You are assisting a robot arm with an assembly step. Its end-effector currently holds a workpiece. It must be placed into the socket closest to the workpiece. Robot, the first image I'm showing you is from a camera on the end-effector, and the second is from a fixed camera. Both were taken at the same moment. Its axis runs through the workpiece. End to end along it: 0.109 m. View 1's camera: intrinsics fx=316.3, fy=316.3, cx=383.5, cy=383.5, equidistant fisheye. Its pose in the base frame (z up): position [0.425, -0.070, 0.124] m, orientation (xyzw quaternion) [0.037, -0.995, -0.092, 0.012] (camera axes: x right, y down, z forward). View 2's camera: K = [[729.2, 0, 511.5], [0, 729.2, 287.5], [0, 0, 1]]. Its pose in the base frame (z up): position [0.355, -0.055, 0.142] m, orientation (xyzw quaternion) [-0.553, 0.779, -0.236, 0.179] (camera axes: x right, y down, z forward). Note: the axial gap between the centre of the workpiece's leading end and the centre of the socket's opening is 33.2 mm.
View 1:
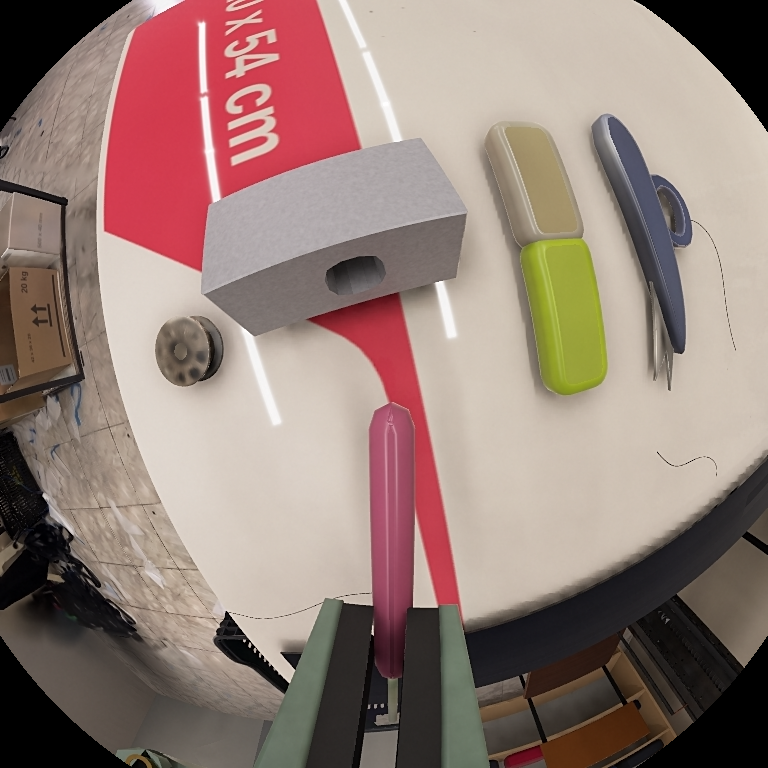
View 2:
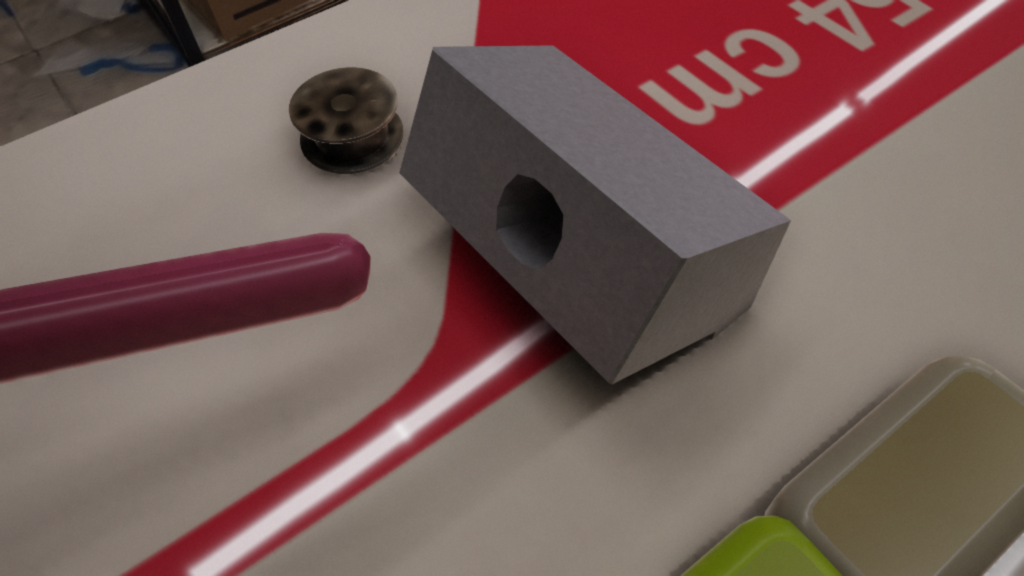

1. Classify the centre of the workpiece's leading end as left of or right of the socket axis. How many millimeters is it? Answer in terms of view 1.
0 mm
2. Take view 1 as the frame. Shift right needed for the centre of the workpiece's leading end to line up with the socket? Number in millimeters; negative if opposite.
0
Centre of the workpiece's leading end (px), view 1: [391, 402]
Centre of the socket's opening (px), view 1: [355, 276]
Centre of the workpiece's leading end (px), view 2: [370, 263]
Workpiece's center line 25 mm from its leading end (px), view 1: [392, 513]
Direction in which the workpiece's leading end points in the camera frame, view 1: [-0.01, -1.00, 0.04]
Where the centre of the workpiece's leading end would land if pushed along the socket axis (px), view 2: [529, 224]
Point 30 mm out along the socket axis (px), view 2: [386, 256]
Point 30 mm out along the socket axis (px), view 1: [385, 388]
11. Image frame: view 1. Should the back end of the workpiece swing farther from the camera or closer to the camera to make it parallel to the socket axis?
Closer
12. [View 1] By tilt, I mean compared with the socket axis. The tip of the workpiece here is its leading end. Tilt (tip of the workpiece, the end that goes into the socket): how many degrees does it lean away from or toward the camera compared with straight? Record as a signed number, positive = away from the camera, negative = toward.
-13°
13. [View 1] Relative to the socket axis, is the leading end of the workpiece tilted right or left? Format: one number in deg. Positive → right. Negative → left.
+14
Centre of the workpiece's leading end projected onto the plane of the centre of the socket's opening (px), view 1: [357, 276]
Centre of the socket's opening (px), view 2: [528, 222]
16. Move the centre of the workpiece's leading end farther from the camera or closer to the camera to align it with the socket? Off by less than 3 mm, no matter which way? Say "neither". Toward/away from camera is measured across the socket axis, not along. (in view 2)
neither
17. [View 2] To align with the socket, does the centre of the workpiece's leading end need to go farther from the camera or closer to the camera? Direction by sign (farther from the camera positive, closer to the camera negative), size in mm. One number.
0
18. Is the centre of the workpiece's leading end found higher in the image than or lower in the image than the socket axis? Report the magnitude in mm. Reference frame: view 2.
0 mm
